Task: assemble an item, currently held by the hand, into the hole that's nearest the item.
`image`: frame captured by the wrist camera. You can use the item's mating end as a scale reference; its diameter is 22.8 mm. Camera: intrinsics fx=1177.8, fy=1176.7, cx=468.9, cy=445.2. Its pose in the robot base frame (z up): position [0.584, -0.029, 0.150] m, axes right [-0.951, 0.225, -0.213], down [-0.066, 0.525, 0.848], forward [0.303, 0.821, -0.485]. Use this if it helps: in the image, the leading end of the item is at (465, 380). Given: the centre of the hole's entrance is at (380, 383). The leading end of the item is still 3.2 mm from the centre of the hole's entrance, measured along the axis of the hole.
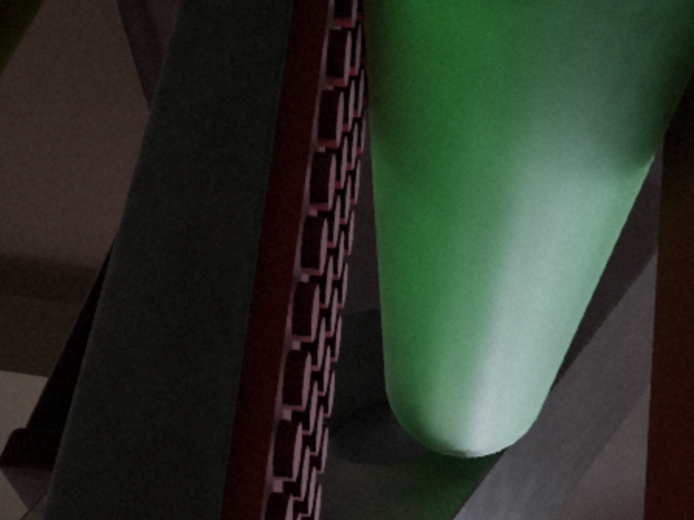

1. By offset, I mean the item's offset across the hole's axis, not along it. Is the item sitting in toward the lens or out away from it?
in
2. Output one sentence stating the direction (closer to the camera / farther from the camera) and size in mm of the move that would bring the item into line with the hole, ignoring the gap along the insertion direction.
Move it 3 mm farther from the camera.
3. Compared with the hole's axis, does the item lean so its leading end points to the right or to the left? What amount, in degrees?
Left, 2 deg
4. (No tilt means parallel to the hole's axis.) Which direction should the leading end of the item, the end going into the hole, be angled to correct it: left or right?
right
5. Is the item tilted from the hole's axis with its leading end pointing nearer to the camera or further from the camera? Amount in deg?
Further, 18 deg
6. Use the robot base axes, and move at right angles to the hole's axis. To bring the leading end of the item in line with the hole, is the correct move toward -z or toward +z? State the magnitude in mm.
+z, 1 mm
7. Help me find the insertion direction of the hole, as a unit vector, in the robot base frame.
[0.22, 0.98, 0.00]
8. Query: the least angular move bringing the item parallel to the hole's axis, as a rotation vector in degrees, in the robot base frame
[16, -4, 7]
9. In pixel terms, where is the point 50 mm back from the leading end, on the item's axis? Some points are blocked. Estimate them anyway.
(489, 246)
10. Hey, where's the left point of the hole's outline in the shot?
(288, 390)
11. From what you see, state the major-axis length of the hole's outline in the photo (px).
185 px
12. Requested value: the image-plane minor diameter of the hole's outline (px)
154 px
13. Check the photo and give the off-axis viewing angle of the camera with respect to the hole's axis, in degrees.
33 deg
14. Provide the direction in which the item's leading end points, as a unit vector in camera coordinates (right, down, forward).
[-0.05, 0.22, 0.97]
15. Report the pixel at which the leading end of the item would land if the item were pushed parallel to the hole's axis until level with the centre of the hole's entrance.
(465, 392)
